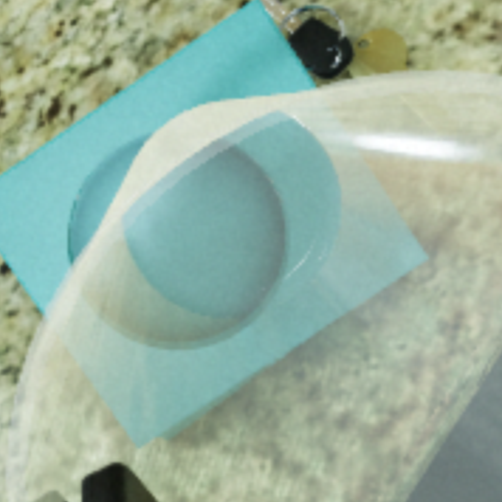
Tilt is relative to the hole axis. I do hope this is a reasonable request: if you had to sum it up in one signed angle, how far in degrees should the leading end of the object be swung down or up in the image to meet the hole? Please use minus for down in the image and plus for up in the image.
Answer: -6°
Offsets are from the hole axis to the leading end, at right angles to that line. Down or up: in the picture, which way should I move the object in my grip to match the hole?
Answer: down
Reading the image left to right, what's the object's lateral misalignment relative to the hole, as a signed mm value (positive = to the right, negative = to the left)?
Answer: +15.9 mm
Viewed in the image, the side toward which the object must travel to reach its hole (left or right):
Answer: Left
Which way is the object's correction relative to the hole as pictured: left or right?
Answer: Left
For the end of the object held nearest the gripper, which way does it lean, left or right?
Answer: right
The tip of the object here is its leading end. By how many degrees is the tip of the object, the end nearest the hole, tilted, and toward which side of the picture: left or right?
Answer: 4° to the left
